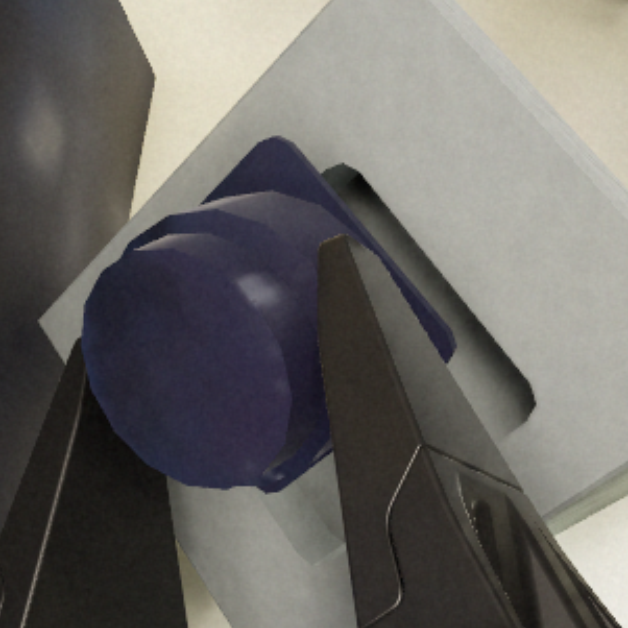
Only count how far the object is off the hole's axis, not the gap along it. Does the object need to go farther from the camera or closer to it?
Closer to the camera, by 4 mm.
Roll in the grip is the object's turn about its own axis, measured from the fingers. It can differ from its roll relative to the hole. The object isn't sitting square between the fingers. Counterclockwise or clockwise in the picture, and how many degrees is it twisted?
Counterclockwise, 20°
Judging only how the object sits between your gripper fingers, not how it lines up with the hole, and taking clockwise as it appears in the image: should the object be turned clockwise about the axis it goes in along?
Yes
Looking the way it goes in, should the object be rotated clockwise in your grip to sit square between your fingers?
Yes
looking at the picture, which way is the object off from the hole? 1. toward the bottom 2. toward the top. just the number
2
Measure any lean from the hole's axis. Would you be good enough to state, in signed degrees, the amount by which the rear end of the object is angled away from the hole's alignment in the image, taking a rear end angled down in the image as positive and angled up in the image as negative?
+9°
